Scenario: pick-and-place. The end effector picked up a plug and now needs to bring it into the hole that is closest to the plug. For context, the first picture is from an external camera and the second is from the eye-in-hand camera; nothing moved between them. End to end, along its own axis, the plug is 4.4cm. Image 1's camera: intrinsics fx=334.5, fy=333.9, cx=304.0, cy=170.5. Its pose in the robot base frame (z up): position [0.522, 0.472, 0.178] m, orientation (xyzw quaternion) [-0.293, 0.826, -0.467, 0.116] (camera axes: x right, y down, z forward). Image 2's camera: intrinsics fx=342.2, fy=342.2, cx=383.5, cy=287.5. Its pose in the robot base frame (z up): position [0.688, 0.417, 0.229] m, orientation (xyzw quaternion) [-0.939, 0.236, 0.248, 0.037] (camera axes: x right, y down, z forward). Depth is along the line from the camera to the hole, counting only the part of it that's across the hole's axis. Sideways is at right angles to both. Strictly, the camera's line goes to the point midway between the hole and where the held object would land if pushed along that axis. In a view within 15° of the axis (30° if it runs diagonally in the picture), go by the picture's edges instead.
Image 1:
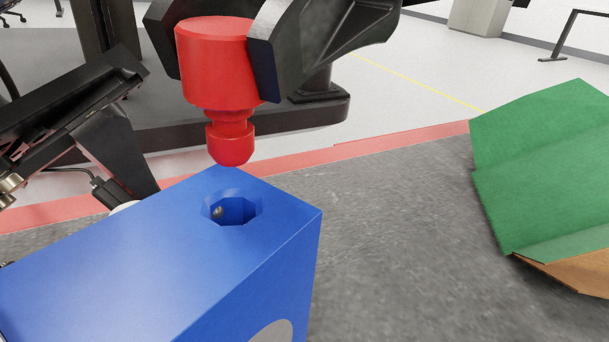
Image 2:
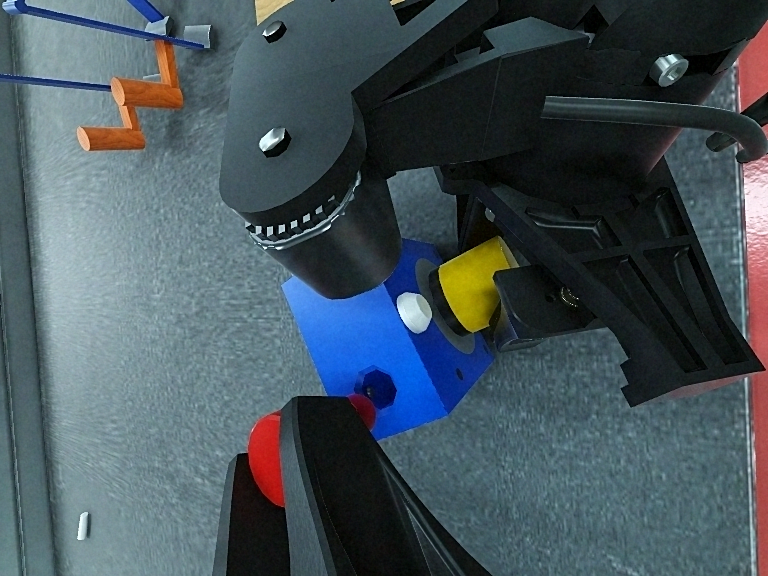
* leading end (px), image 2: (363, 411)
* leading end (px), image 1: (231, 157)
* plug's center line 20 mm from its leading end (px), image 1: (228, 105)
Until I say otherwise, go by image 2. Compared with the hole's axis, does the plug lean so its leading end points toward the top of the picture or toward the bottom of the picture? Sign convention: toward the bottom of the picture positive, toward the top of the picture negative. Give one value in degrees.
+2
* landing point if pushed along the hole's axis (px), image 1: (233, 197)
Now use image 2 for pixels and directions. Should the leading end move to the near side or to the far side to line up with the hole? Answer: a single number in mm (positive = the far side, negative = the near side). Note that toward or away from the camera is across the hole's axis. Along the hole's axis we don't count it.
+2.6
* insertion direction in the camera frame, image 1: [-0.08, 0.84, 0.54]
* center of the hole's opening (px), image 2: (376, 391)
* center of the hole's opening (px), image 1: (232, 205)
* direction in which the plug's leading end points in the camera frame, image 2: [0.51, -0.02, 0.86]
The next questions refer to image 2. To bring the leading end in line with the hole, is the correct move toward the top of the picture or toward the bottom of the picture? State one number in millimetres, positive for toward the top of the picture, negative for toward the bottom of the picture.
+4.0
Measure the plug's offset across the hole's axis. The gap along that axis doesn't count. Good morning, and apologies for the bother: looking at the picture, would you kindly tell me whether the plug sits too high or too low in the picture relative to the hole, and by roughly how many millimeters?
Too low, by 4.0 mm
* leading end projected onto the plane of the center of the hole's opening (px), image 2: (385, 396)
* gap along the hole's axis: 17.7 mm
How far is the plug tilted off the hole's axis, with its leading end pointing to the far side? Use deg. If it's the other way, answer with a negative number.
-1
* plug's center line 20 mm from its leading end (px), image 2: (330, 430)
